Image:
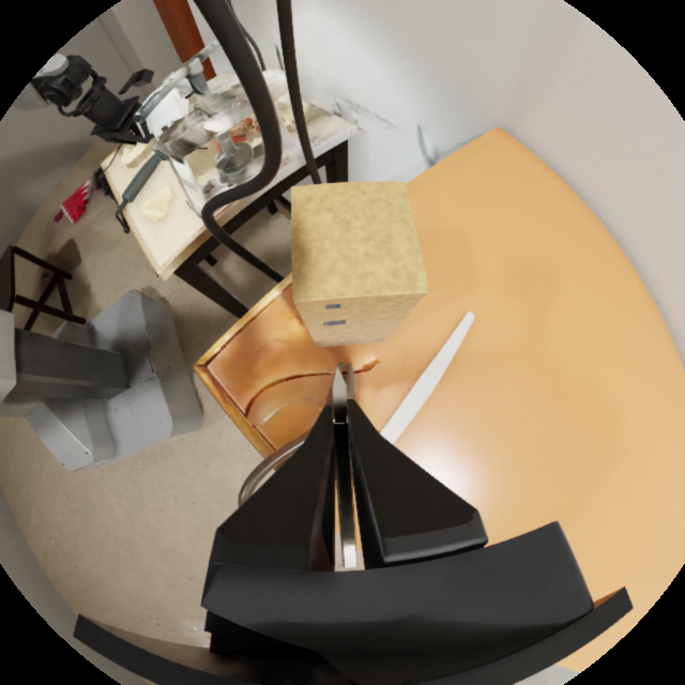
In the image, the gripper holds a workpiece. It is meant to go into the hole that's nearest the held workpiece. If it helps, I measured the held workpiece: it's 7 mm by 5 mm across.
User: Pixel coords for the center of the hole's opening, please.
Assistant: [334, 323]
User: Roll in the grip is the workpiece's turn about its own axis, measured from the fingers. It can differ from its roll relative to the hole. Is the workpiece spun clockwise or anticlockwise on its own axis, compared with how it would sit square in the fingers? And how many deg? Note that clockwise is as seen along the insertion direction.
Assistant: Hard to tell from this view: somewhere between 16.0° clockwise and 14.0° anticlockwise. A closer look or another angle would help.
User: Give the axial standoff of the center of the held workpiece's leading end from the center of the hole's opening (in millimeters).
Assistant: 17.8 mm
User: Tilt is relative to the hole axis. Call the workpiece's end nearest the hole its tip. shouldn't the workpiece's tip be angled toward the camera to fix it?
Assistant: no
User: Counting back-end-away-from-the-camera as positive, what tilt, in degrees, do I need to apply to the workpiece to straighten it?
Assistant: -1.7 degrees
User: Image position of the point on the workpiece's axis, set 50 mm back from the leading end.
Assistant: [344, 479]
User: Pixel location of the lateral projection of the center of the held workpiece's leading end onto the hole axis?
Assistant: [338, 365]
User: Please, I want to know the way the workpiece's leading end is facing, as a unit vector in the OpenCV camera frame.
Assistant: [-0.06, -0.99, 0.14]
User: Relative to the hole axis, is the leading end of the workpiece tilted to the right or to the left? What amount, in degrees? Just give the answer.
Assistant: right, 1.4°
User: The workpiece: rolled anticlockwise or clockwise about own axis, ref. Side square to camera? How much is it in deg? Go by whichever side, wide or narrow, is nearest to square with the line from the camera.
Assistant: Hard to tell from this view: probably between 16.0° clockwise and 15.0° anticlockwise. A closer look or another angle would help.
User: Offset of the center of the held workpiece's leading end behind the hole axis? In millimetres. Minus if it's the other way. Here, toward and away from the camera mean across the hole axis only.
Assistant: +6.1
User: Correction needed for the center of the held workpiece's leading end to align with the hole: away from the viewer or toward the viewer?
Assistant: toward
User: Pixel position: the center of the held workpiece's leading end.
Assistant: [337, 366]
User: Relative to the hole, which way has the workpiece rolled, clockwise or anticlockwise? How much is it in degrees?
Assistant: Hard to tell from this view: somewhere between 21.0° clockwise and 10.0° anticlockwise. I'd look again from closer, or from another side.
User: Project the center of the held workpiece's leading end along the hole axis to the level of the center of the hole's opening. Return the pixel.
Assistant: [334, 326]
